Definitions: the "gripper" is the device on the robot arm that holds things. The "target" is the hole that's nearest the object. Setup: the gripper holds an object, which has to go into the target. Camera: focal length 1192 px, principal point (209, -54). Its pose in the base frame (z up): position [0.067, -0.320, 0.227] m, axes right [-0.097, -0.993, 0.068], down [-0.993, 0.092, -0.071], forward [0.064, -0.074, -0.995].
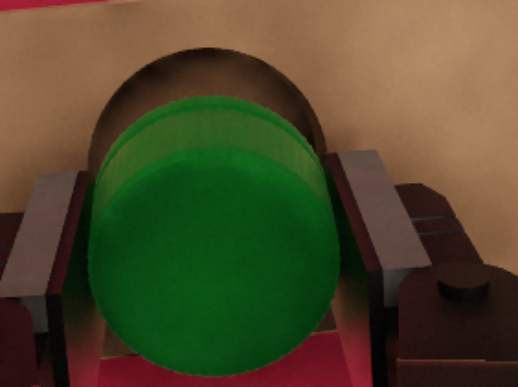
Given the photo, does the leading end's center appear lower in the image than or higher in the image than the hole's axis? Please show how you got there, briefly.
Leading end at (211, 202), hole at (208, 168)
Gap along the axis ≈ 5.4 mm
Pushed straight in, it lands at (208, 197)
Its miss has a component of 28.3 px down in the image
Scale that way ≈ 7.49 px/mm
Offset = 28.3 / 7.49 = 3.8 mm
Answer: Lower

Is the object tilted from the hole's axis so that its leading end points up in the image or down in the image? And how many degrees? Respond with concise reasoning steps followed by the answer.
Leading end at (211, 202)
10 mm back along its center line: (213, 240)
If it were straight, that would be at (216, 214)
The difference has a component of 26.0 px down in the image
At about 8.29 px/mm, that's 26.0 / 8.29 = 3.1 mm
Its rear end leans asin(3.1 / 10) = 18° that way, so its leading end points up in the image
Answer: Up, 18°

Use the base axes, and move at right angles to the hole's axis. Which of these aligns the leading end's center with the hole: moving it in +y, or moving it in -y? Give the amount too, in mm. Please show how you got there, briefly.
Move right ≈ 0.1 mm, along [-0.10, -1.00, 0.00]
Move down in the image ≈ -3.8 mm, along [-1.00, 0.10, 0.00]
y: 0.1 × -1.0 + -3.8 × 0.1 = -0.5 mm
Answer: -y, 0.5 mm

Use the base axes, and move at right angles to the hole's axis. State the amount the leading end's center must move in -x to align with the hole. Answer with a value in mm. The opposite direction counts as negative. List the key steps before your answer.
Move right ≈ 0.1 mm, along [-0.10, -1.00, 0.00]
Move down in the image ≈ -3.8 mm, along [-1.00, 0.10, 0.00]
x: 0.1 × -0.1 + -3.8 × -1.0 = 3.8 mm
Answer: -3.8

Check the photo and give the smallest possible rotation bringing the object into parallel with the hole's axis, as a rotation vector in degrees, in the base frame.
[4, 18, 0]

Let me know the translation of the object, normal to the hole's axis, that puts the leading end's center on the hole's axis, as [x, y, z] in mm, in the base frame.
[3.8, -0.4, 0.0]

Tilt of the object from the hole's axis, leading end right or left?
Right

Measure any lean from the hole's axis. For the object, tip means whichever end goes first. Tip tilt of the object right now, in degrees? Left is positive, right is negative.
-2°

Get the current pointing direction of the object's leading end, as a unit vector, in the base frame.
[0.31, -0.07, -0.95]

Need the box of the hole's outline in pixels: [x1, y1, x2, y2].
[87, 47, 328, 291]

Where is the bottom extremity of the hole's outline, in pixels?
(208, 292)

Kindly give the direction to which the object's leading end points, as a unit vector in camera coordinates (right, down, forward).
[-0.02, -0.25, 0.97]

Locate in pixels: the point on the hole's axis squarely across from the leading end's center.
(211, 173)

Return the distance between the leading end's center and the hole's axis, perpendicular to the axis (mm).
3.8 mm

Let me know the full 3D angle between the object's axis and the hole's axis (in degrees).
18°
